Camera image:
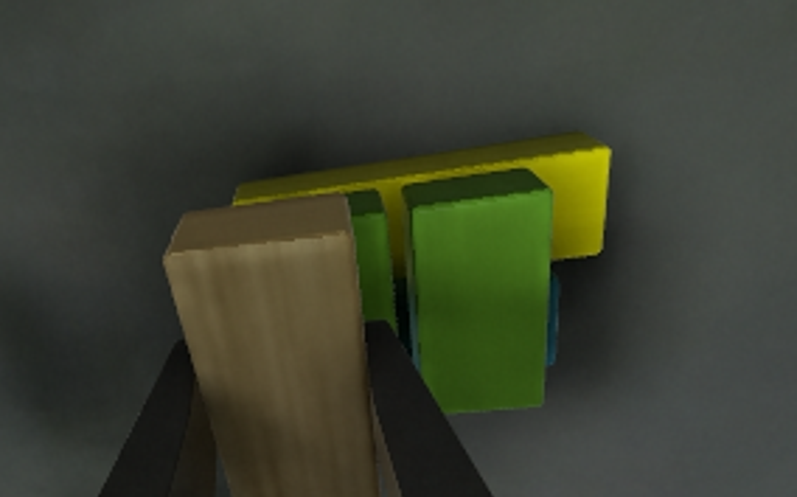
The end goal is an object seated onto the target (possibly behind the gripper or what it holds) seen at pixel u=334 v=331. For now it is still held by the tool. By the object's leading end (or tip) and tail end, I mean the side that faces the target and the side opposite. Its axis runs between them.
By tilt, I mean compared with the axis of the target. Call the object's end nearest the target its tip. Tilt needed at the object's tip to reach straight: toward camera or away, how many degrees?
Away, 3°
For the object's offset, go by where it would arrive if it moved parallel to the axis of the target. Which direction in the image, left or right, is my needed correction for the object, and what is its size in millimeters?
Right, 10 mm
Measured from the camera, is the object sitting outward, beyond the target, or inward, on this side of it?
Inward
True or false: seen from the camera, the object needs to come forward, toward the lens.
False
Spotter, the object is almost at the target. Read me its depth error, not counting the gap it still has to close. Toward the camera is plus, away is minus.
+14 mm
